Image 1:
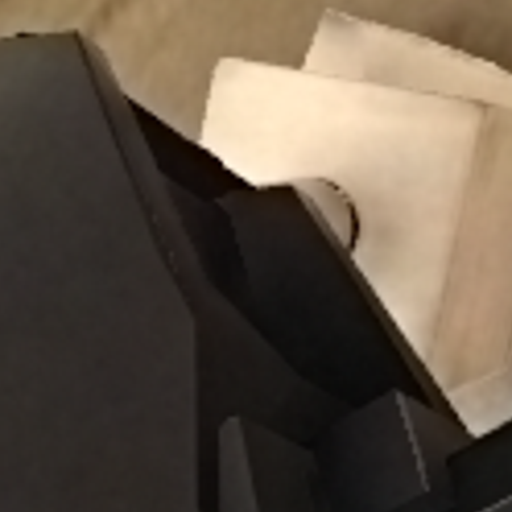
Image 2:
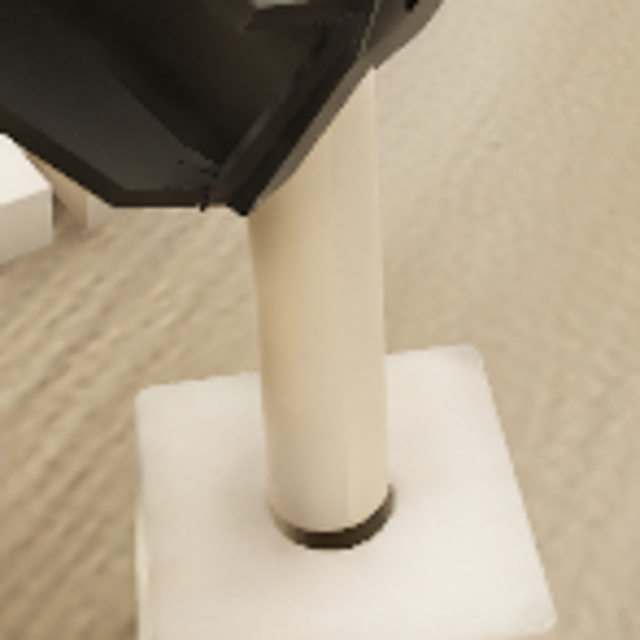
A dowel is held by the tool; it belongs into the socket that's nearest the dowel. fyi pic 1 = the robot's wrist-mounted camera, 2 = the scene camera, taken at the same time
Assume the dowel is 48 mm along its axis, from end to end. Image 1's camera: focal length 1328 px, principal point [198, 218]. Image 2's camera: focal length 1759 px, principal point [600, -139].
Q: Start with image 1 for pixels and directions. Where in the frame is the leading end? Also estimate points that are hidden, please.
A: [308, 224]
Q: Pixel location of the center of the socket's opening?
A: [312, 227]
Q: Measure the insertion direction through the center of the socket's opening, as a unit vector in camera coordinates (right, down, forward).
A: [0.50, -0.02, 0.86]
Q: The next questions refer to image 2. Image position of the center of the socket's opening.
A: [332, 498]
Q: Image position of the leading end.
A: [329, 487]
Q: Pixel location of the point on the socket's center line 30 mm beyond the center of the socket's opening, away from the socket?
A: [348, 197]
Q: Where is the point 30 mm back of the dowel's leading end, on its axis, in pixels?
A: [310, 175]
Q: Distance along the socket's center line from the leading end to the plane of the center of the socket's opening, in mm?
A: 1.6 mm
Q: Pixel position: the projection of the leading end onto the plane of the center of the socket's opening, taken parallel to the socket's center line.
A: [329, 502]
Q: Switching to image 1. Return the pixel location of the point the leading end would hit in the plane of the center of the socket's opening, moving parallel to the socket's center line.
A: [315, 224]
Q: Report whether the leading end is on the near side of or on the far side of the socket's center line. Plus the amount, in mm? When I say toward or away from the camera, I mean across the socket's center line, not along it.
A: Near side, 0.4 mm
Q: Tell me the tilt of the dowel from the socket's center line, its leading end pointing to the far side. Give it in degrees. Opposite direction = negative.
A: 3
